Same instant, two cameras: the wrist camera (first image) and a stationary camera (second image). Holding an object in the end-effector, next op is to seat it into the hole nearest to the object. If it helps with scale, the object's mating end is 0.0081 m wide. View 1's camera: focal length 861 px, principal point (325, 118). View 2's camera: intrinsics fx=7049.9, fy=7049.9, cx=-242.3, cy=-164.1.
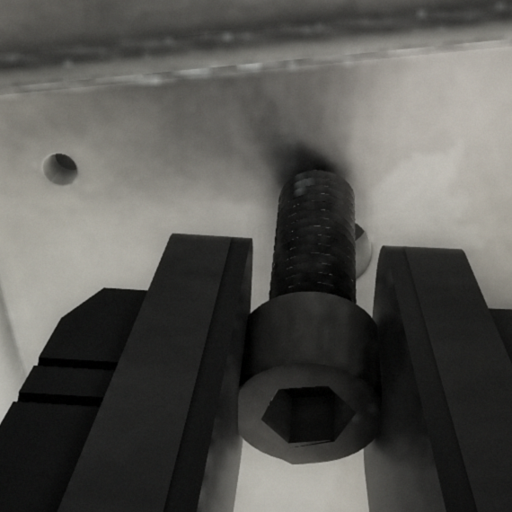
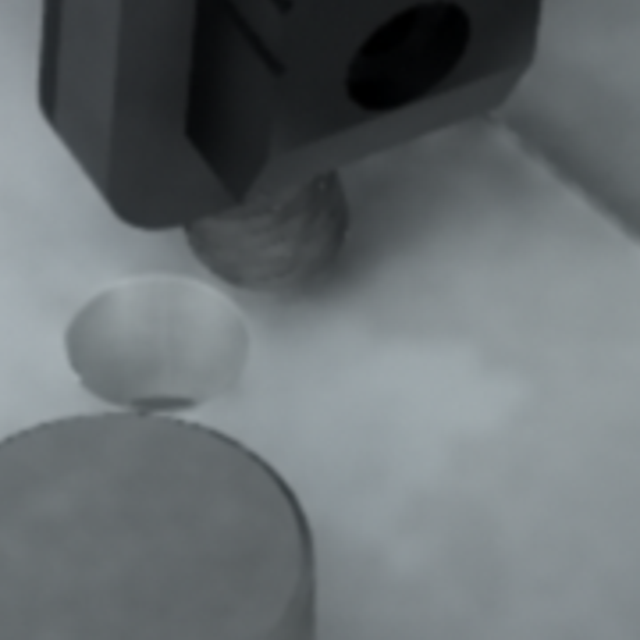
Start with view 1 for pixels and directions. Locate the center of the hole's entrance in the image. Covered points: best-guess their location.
(332, 252)
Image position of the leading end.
(316, 199)
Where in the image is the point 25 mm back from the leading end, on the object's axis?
(308, 384)
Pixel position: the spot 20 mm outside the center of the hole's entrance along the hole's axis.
(328, 360)
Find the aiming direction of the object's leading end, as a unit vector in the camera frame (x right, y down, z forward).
[0.02, -0.55, 0.84]
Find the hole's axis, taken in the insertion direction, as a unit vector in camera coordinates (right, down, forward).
[0.02, -0.35, 0.94]
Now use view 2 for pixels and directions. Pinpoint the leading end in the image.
(269, 225)
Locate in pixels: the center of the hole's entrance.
(157, 341)
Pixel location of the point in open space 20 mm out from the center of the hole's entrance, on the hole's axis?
(147, 59)
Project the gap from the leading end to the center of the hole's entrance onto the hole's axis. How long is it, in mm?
2.2 mm
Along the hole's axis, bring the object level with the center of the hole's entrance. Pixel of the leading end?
(269, 256)
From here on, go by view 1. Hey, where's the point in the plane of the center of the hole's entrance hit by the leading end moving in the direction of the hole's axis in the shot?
(317, 190)
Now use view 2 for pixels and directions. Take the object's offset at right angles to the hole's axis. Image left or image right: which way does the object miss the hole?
Image right
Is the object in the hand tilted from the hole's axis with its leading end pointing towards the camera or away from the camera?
Away
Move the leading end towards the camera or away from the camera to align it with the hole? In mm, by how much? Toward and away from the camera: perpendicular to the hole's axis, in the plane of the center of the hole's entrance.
Towards, 5.6 mm
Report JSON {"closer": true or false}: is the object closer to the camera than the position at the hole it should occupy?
{"closer": false}
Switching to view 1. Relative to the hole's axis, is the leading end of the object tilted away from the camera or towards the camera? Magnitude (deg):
Towards, 12 degrees
